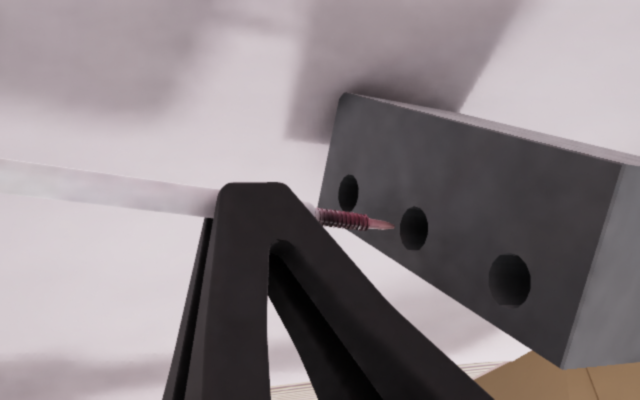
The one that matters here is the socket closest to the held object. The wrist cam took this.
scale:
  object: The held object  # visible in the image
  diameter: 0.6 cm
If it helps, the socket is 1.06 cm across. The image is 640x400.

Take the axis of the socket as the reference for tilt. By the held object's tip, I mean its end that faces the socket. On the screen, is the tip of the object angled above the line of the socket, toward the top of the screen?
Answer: No

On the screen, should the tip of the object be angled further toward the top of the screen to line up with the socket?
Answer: Yes

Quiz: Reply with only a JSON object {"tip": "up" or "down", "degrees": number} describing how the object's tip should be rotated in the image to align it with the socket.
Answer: {"tip": "up", "degrees": 3}

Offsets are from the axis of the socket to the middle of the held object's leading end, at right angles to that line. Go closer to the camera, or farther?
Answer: Closer.

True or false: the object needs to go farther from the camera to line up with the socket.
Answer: False

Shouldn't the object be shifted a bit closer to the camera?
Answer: Yes
